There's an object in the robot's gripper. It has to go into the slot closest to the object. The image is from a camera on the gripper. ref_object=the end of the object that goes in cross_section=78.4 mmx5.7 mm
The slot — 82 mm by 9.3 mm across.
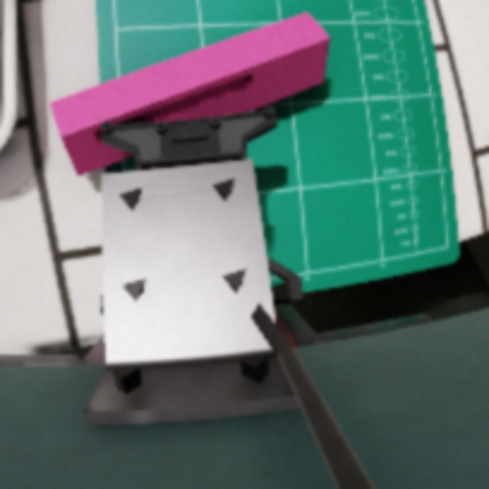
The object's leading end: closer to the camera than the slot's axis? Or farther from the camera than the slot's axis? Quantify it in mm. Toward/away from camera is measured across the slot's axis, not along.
Closer, 9.5 mm

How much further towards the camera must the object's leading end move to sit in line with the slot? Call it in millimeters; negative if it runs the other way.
-9.5

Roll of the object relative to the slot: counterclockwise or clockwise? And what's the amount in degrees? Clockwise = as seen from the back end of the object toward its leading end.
0°

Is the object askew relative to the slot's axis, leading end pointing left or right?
Right

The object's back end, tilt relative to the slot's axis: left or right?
Left

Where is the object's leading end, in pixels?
[188, 117]

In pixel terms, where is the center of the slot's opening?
[176, 108]

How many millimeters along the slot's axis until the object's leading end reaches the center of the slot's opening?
15.9 mm

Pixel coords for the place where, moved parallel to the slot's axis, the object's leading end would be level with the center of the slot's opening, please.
[174, 94]
